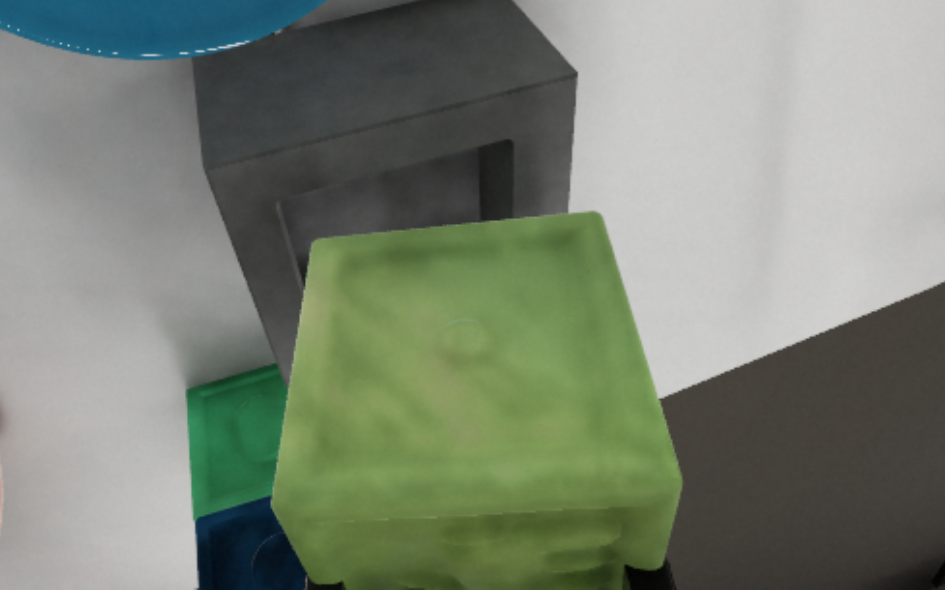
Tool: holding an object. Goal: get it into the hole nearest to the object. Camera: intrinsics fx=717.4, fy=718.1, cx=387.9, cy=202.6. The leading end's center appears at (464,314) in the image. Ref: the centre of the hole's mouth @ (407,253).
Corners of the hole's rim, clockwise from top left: (272,200), (513,137), (513,295), (318,351)
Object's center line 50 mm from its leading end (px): (481,559)
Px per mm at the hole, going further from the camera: 2.7
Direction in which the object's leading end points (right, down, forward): [0.03, -0.66, 0.75]
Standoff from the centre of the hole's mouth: 30.7 mm
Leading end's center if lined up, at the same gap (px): (445,349)
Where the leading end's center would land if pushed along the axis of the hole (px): (422,220)
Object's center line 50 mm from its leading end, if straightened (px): (567,548)

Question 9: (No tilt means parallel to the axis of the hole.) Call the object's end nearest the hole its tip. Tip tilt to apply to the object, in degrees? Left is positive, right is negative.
+15°

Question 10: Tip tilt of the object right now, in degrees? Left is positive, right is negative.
-15°

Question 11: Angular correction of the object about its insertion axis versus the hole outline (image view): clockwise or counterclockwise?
clockwise

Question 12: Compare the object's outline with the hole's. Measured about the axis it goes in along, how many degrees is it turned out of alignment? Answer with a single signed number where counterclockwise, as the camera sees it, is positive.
+2 degrees

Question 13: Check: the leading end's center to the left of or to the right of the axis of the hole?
Right

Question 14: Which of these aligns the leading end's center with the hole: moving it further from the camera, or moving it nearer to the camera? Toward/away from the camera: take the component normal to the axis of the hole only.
Further

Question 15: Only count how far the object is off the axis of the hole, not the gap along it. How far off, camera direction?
9.0 mm too close to the camera.
